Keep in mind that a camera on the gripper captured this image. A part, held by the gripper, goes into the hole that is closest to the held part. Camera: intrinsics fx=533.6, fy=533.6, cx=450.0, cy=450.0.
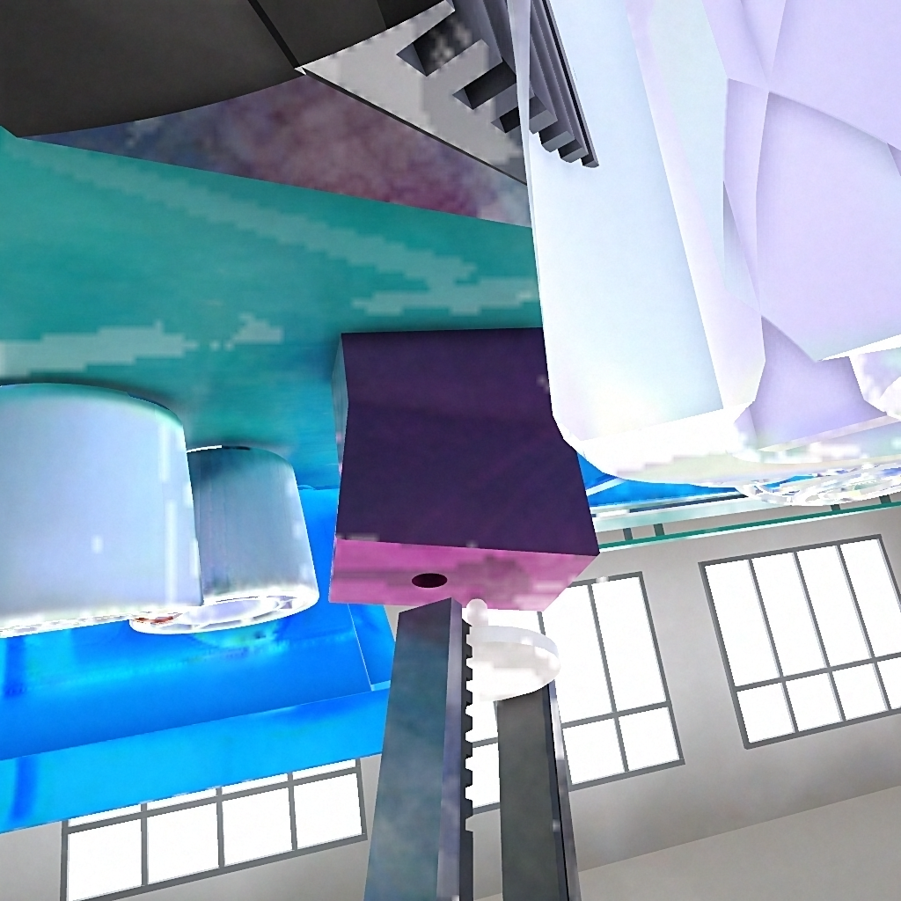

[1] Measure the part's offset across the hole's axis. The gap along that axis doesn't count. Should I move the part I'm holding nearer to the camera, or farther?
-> I should move it nearer.
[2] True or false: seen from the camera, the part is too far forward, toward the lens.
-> False
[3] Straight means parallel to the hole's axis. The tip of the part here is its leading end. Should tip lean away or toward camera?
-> toward
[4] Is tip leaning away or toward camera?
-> away
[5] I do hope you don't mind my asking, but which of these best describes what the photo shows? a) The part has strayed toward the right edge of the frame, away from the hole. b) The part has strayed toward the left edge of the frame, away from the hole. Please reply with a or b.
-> a
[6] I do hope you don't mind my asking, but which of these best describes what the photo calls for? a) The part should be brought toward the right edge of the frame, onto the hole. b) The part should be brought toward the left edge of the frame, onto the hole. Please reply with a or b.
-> b
